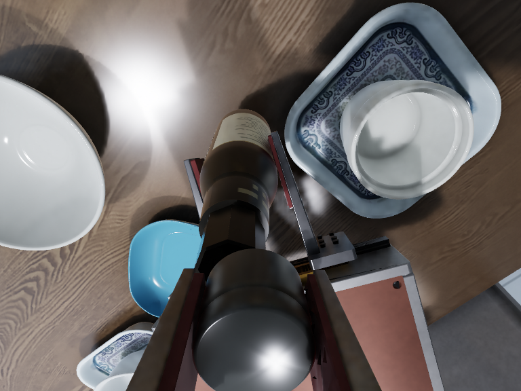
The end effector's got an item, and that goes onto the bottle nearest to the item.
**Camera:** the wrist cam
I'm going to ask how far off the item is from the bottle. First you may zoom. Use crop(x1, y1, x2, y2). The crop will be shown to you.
crop(140, 181, 350, 391)
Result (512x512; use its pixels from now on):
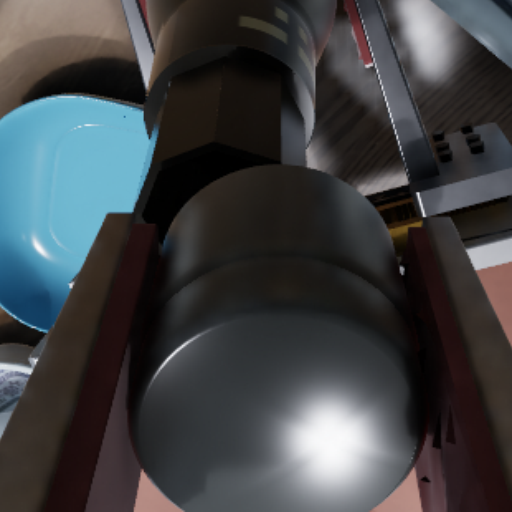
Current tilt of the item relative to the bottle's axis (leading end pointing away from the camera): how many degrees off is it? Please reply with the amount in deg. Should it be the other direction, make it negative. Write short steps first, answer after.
Leading end at [278, 271]
20 mm back along its center line: [278, 381]
If it were straight, that would be at [278, 408]
The difference has a component of 23.3 px closer to the camera
At about 6.18 px/mm, that's 23.3 / 6.18 = 3.8 mm
Its tail end leans asin(3.8 / 20) = 11° that way, so its leading end points farther from the camera
Final answer: 11
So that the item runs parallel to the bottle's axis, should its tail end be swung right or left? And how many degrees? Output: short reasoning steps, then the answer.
Leading end at [278, 271]
20 mm back along its center line: [278, 381]
If it were straight, that would be at [278, 408]
The difference has a component of 1.3 px left
At about 9.25 px/mm, that's 1.3 / 9.25 = 0.1 mm
Its tail end leans asin(0.1 / 20) = 0° that way
Final answer: 0°
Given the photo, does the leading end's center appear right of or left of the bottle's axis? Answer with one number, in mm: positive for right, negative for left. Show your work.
Leading end at [278, 271], bottle at [220, 214]
Gap along the axis ≈ 11.7 mm
Pushed straight on, it lands at [278, 212]
Its miss has a component of 58.0 px right
Scale that way ≈ 6.87 px/mm
Offset = 58.0 / 6.87 = 8.4 mm
Final answer: 8.4
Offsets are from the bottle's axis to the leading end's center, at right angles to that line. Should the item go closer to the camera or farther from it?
Farther
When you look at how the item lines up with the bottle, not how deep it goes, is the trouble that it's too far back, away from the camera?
No
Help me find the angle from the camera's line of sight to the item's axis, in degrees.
34°
